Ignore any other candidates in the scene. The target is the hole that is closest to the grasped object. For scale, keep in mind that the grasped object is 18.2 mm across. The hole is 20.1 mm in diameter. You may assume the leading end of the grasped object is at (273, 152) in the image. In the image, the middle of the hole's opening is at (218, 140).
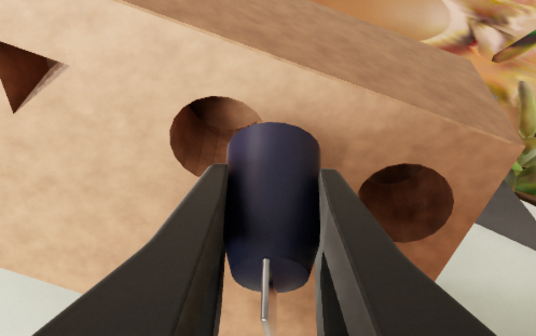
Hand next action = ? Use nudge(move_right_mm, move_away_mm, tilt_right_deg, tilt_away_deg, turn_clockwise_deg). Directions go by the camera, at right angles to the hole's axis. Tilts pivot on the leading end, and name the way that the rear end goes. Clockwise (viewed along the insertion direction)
nudge(-11.1, 1.1, -2, -20, 0)
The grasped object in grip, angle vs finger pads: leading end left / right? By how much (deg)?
0.2 degrees right
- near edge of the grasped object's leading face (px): (279, 122)
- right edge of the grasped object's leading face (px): (320, 156)
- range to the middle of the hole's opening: 12.8 cm
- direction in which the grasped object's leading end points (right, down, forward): [0.06, -0.72, 0.70]
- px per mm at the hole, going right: 4.9
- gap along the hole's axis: 3.8 mm
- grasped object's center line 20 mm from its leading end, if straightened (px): (271, 216)
